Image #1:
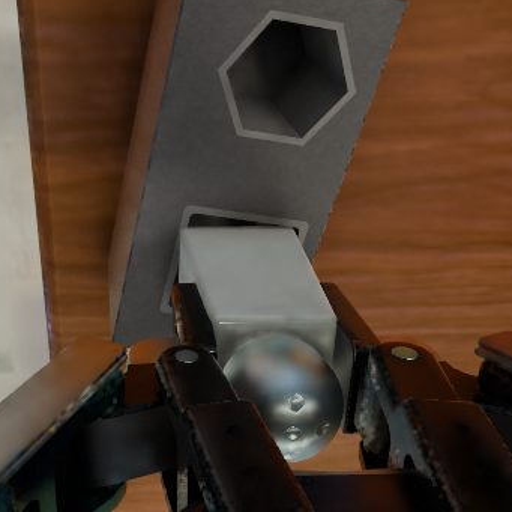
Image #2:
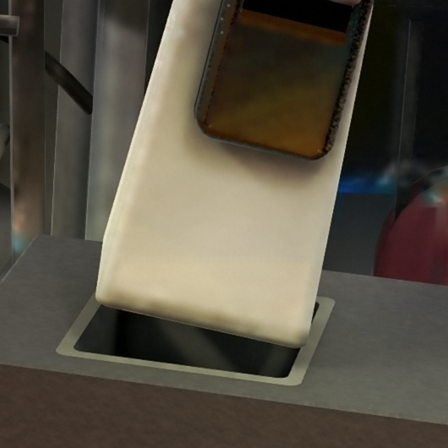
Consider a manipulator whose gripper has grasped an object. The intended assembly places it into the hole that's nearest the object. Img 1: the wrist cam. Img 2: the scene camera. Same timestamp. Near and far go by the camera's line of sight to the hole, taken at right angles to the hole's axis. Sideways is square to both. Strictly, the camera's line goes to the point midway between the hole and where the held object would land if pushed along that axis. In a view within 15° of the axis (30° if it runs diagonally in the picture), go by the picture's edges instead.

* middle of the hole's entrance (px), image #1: [232, 268]
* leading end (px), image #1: [233, 278]
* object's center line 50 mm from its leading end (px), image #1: [264, 358]
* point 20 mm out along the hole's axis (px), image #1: [245, 304]
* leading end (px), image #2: [200, 295]
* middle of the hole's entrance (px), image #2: [199, 325]
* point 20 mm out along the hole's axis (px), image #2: [207, 212]
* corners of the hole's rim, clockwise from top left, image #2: [119, 275], [321, 301], [287, 379], [71, 350]
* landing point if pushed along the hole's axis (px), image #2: [198, 324]
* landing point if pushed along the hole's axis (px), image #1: [230, 269]

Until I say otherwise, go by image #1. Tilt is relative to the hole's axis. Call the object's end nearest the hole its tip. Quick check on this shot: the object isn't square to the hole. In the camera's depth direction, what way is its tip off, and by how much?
Away from the camera, 10°

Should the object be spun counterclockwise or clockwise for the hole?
Clockwise

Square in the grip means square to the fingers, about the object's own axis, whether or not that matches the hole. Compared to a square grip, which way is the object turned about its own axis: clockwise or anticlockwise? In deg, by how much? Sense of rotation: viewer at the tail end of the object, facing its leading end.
clockwise, 1°

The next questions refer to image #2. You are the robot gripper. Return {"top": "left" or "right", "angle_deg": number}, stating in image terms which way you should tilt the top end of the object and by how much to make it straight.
{"top": "left", "angle_deg": 9}
